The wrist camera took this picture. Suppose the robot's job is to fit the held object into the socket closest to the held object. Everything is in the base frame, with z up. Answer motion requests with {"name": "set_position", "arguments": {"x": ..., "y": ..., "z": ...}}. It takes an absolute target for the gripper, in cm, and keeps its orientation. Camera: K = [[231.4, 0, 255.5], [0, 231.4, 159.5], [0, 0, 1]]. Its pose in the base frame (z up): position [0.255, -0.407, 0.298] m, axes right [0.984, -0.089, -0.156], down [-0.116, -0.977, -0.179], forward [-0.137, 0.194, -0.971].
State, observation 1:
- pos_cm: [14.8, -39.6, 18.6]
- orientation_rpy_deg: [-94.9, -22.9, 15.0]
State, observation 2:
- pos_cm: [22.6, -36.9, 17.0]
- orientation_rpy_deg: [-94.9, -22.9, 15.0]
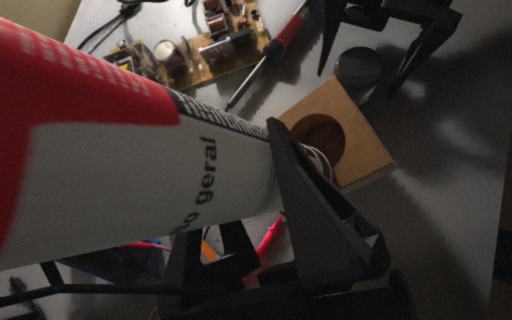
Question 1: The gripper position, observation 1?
[14.8, -39.6, 18.6]

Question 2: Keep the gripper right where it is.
{"name": "set_position", "arguments": {"x": 22.6, "y": -36.9, "z": 17.0}}
